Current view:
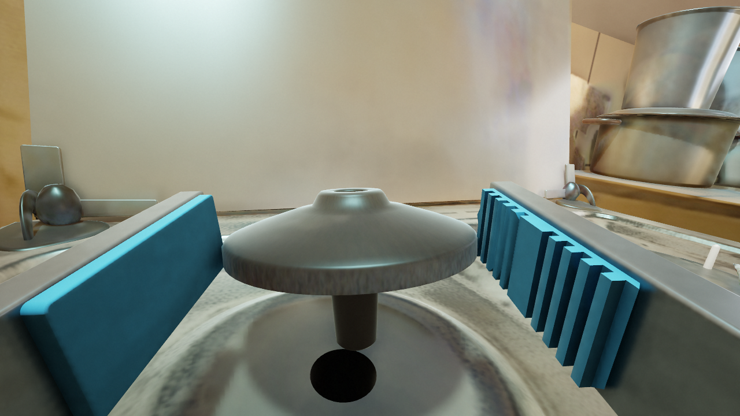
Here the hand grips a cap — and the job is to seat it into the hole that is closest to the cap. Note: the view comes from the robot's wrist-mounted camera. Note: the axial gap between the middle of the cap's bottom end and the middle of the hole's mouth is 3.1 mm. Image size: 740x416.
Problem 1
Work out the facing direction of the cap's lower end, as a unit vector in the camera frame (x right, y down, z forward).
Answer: [0.03, 0.99, 0.15]
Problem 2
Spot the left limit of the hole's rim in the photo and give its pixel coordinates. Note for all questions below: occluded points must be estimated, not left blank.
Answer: (310, 370)
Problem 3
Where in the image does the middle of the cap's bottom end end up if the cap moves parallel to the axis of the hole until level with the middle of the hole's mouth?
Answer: (355, 346)
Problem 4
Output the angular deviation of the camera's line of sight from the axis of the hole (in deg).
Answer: 45 degrees
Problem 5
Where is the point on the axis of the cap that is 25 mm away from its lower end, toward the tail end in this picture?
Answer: (354, 272)
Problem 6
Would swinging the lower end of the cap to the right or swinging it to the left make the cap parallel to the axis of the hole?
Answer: Left
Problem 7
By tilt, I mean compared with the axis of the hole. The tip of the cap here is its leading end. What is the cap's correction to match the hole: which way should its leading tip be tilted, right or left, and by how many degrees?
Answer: Left, 7 degrees
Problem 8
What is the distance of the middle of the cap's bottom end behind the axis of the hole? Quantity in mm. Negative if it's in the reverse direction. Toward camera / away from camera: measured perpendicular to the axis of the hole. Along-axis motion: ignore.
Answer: 12.2
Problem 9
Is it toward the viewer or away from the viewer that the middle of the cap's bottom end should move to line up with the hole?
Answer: Toward
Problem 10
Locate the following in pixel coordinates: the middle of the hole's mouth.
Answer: (343, 373)
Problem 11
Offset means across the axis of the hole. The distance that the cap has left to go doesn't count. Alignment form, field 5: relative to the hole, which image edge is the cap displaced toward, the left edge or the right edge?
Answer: Right edge
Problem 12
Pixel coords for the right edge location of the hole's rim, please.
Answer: (376, 375)
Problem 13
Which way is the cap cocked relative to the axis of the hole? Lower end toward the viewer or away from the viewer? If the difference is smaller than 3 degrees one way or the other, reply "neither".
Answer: Toward
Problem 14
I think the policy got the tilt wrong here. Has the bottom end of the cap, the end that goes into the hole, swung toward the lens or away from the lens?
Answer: toward
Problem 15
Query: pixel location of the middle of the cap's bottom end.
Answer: (356, 339)
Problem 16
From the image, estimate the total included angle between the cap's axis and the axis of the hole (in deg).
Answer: 10 degrees
